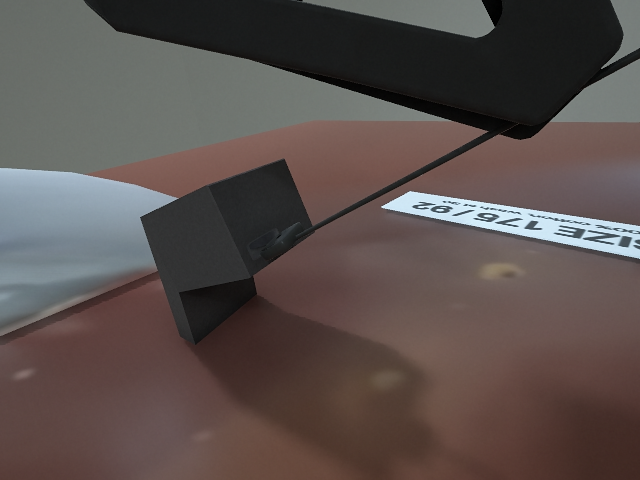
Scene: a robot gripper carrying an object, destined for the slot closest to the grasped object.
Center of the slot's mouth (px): (265, 243)
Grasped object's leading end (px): (270, 248)
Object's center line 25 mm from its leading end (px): (331, 215)
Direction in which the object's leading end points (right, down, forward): [-0.67, 0.33, 0.66]
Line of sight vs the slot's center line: 44.9 degrees
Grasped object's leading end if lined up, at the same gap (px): (268, 242)
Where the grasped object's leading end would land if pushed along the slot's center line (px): (266, 248)
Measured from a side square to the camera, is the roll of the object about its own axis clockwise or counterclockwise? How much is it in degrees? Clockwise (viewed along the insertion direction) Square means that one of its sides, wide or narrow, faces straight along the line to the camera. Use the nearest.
Counterclockwise, 13.1 degrees
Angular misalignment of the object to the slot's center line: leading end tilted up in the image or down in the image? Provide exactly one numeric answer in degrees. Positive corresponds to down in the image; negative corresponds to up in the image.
9.1
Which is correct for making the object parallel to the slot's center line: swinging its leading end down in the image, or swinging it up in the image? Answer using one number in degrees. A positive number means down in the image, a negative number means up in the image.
-9.1
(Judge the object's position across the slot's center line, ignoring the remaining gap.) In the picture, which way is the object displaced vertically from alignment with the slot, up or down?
Down
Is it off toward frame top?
No
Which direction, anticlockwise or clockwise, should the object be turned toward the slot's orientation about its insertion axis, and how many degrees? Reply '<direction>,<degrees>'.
clockwise,10.1
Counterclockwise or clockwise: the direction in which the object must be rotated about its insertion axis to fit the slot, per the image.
clockwise
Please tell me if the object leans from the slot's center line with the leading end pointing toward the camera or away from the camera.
Away
